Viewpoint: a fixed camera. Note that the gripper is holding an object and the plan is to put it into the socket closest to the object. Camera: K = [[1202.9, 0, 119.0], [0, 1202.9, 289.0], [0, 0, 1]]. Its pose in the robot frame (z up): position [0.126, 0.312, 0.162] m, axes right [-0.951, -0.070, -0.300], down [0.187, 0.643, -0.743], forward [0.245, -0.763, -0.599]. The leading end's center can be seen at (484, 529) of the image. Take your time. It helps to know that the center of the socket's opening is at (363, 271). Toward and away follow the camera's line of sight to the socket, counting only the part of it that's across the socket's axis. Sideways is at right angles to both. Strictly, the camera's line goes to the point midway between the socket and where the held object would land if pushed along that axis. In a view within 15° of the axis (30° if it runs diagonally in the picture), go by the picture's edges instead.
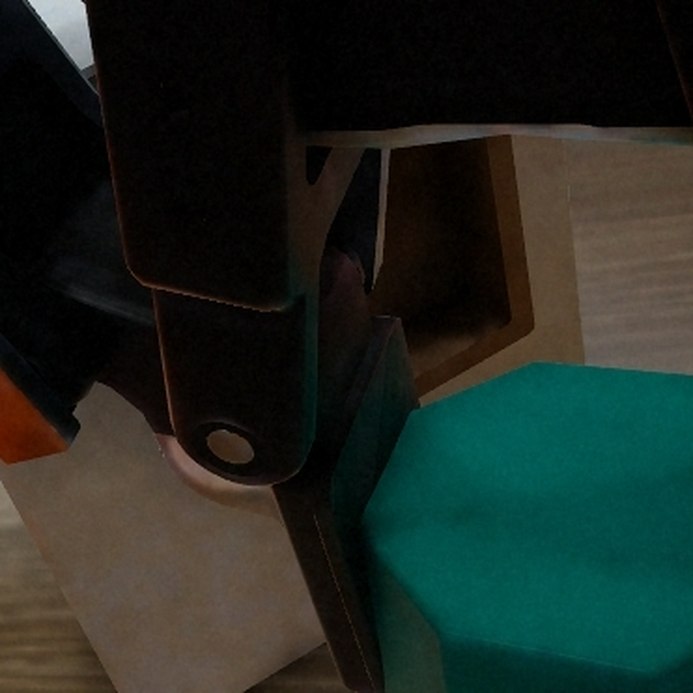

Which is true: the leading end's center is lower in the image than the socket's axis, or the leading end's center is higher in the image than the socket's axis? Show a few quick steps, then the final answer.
Leading end at (484, 529), socket at (363, 271)
Gap along the axis ≈ 32.2 mm
Pushed straight in, it lands at (329, 374)
Its miss has a component of 98.7 px down in the image
Scale that way ≈ 7.83 px/mm
Offset = 98.7 / 7.83 = 12.6 mm
Answer: Lower
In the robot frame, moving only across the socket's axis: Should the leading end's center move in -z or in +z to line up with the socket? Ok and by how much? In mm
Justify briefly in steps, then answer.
Move down in the image ≈ -12.6 mm, along [0.80, 0.44, -0.40]
Move away from the camera ≈ -8.6 mm, along [-0.36, -0.19, -0.91]
z: -12.6 × -0.4 + -8.6 × -0.91 = 12.9 mm
Answer: 12.9 mm +z
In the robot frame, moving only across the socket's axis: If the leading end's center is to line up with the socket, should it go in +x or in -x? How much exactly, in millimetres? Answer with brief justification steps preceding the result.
Move down in the image ≈ -12.6 mm, along [0.80, 0.44, -0.40]
Move away from the camera ≈ -8.6 mm, along [-0.36, -0.19, -0.91]
x: -12.6 × 0.8 + -8.6 × -0.36 = -7.0 mm
Answer: 7.0 mm -x
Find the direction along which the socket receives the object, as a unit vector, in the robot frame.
[0.48, -0.88, 0.00]
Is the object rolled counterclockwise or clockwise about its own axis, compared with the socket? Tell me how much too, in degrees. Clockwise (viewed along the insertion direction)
6 deg clockwise
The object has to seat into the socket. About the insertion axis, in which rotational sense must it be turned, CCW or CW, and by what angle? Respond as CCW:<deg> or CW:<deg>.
CCW:6
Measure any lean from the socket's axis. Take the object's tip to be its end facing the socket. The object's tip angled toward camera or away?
away
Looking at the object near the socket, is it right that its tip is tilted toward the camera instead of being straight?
No
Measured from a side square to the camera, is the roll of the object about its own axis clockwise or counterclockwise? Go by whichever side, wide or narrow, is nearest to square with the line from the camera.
Clockwise
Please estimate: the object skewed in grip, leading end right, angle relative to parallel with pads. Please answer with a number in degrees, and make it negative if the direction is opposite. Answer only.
-45
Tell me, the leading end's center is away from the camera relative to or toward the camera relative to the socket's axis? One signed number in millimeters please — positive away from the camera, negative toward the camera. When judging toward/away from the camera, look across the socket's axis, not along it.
8.6
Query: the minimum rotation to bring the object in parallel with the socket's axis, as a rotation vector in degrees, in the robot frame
[-5, -3, 4]
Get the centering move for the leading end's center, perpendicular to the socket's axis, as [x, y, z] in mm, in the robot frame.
[-7.1, -3.8, 12.9]
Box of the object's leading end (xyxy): [386, 352, 566, 684]
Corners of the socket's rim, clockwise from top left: (179, 207), (473, 51), (512, 322), (267, 463)
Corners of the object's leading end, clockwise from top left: (386, 417), (547, 352), (566, 623), (428, 684)
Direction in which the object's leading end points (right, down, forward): [-0.29, -0.43, 0.85]
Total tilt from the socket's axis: 7 deg
